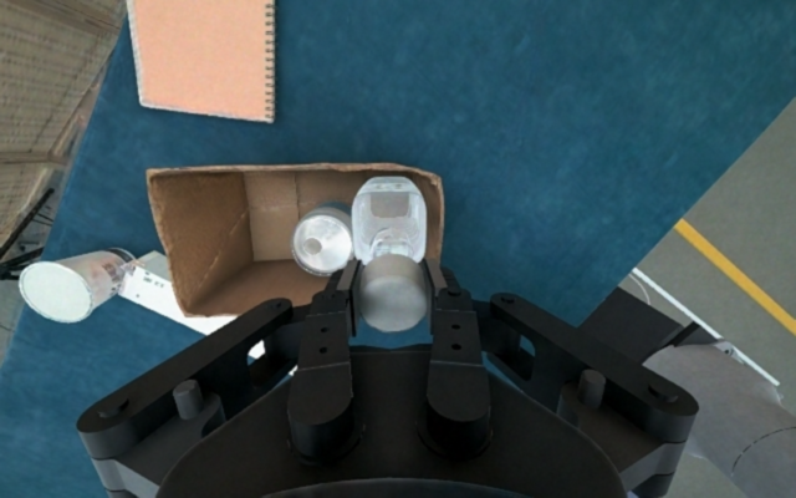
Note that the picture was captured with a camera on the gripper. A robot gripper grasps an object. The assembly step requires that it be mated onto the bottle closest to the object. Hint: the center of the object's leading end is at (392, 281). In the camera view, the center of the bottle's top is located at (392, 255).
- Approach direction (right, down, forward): [-0.02, -0.31, 0.95]
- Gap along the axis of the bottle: 32 mm
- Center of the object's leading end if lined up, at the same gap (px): (392, 277)
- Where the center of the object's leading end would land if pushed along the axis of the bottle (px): (392, 259)
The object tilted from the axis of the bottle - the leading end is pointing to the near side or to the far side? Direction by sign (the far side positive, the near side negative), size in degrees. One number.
-9
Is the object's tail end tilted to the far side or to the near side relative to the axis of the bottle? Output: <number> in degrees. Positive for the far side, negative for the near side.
9
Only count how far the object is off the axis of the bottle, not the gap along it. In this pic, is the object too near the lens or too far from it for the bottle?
Too far
